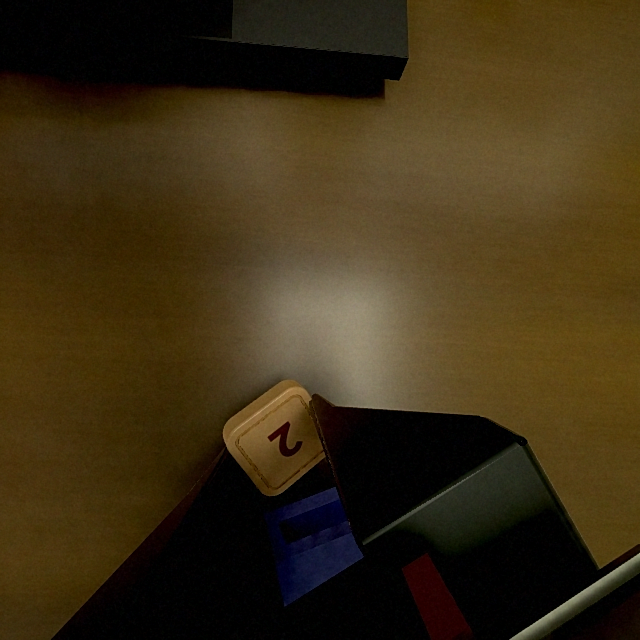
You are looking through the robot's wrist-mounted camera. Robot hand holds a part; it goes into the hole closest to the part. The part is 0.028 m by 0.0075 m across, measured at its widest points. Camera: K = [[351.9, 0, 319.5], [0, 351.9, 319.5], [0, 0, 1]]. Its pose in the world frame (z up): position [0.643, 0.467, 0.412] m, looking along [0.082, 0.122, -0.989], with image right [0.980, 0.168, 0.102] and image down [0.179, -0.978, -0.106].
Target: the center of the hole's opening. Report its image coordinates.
[324, 516]
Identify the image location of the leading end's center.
[302, 467]
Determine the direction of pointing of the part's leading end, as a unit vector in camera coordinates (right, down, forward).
[0.45, 0.82, 0.35]
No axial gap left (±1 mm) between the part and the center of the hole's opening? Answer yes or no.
No
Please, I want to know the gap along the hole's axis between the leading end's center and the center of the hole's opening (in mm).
13.9
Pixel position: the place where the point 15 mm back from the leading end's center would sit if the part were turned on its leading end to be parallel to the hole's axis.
[290, 429]
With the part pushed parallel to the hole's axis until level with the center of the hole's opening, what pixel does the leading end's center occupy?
[312, 500]
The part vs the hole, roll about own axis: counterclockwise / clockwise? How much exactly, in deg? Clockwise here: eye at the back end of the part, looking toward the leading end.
13° counterclockwise
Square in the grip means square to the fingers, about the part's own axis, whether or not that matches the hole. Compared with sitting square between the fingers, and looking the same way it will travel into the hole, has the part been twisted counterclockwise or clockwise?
counterclockwise
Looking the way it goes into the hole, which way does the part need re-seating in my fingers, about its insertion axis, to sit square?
Clockwise
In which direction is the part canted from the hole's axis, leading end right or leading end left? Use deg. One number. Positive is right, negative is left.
14
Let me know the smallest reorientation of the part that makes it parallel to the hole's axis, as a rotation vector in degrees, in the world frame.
[-4, 4, -13]
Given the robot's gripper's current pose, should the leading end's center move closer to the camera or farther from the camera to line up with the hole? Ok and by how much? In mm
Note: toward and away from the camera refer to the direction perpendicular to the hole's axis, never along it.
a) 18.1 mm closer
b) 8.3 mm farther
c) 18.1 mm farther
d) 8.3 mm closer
d
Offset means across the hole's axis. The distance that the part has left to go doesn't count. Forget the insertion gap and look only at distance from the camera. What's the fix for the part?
Move it toward the camera.
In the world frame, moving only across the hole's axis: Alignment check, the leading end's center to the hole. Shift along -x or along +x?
+x
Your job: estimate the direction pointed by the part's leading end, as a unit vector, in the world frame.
[0.62, -0.68, -0.39]
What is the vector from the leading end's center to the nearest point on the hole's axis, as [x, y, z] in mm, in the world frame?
[3.4, -1.7, 7.6]
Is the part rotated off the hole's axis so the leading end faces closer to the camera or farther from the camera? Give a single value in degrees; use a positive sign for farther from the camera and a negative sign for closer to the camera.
1
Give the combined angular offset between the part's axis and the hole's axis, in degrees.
14
